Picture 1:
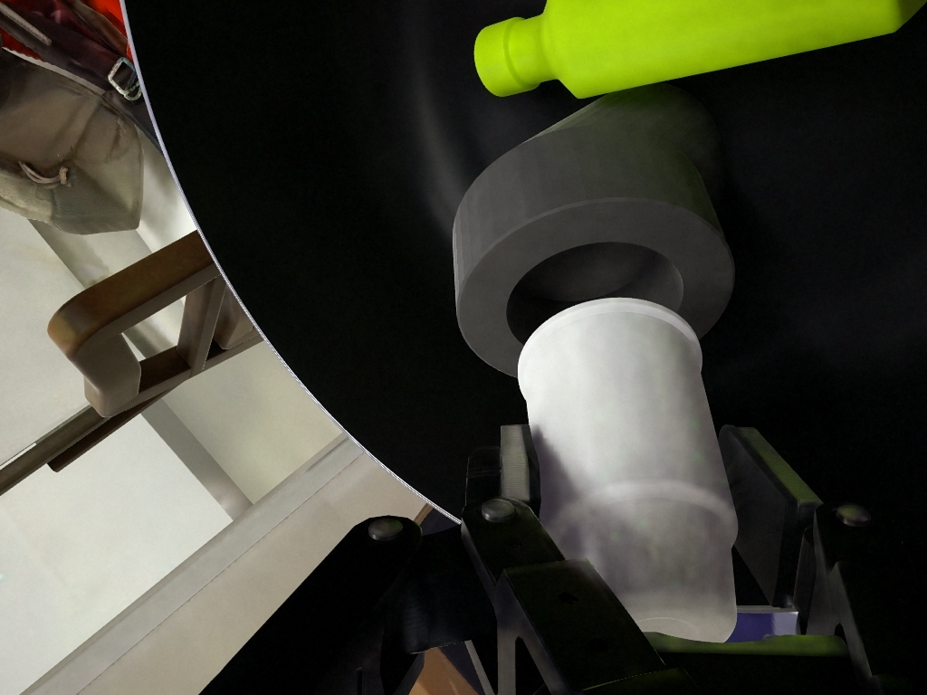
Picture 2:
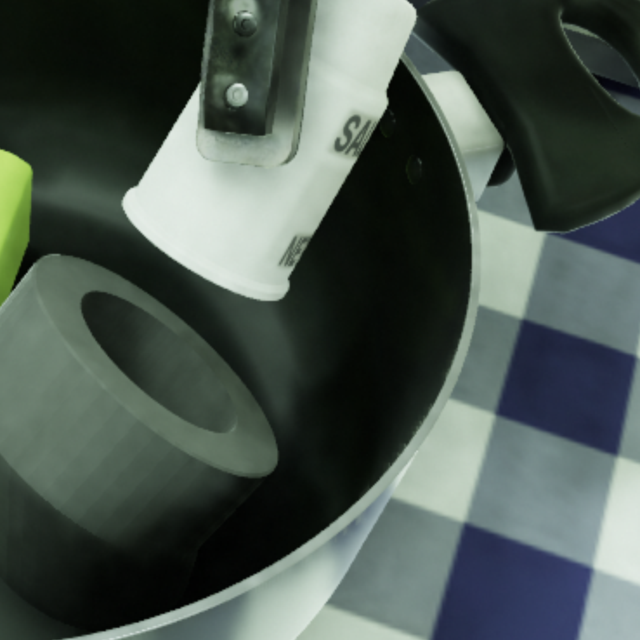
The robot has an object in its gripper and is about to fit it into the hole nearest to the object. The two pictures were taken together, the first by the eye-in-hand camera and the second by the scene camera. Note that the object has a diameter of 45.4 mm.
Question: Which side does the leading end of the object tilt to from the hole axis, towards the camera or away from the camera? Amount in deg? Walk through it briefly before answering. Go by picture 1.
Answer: If it were straight, the object would be seen about 54° from end-on
It's seen about 45° from end-on
Its back end leans 54 - 45 = 9° towards the camera, so its leading end points away from the camera
Final answer: away, 9 degrees
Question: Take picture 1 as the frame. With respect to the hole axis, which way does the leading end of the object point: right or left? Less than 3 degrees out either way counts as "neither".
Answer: neither
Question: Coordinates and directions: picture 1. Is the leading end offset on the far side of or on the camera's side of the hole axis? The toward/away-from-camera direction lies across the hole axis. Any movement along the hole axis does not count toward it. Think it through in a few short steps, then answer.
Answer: Picture 1: leading end at [607, 367], hole at [594, 306]
Picture 2: leading end at [204, 247], hole at [160, 360]
Let g be the gap along the axis, d the offset away from picture 1's camera, and s the offset to the right in picture 1
s ≈ 0.2 mm
In picture 1 it looks 15.6 mm out along the axis: 0.76 g + 0.65 d = 15.6
In picture 2 it looks -10.1 mm across the axis (right is positive): 1.0 d - 0.09 s = -10.1
Solving: g = 29.1 mm, d = -10.1 mm
Final answer: camera's side
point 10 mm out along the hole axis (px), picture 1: [599, 333]
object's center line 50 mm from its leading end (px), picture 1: [639, 540]
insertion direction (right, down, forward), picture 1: [-0.05, -0.78, 0.62]
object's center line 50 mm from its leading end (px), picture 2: [315, 58]
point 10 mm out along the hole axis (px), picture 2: [186, 331]
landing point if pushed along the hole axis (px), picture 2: [130, 334]
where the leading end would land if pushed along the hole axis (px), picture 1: [589, 283]
